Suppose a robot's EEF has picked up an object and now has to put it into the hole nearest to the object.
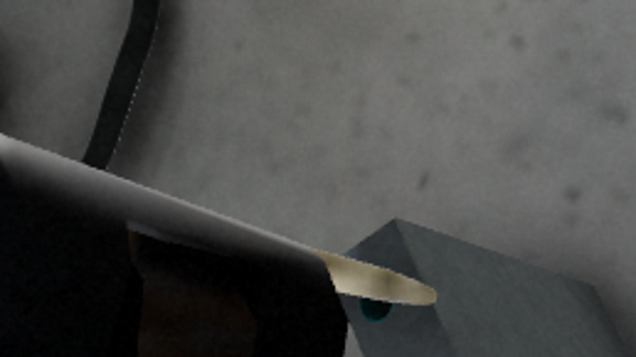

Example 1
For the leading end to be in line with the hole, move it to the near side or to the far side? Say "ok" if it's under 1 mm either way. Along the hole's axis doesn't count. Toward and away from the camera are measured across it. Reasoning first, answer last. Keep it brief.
Leading end at (431, 296), hole at (376, 302)
Gap along the axis ≈ 0.7 mm
Pushed straight in, it lands at (434, 297)
Its miss has a component of 53.5 px to the near side
Scale that way ≈ 4.93 px/mm
Offset = 53.5 / 4.93 = 10.9 mm
Final answer: far side
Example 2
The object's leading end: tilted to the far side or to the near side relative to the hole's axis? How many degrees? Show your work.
If it were straight, the object would be seen about 37° from end-on
It's seen about 29° from end-on
Its back end leans 37 - 29 = 8° to the near side, so its leading end points to the far side
Final answer: far side, 8°
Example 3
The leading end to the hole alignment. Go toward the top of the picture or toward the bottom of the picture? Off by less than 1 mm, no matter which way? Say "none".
down
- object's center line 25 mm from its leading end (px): (354, 277)
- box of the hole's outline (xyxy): [361, 284, 392, 320]
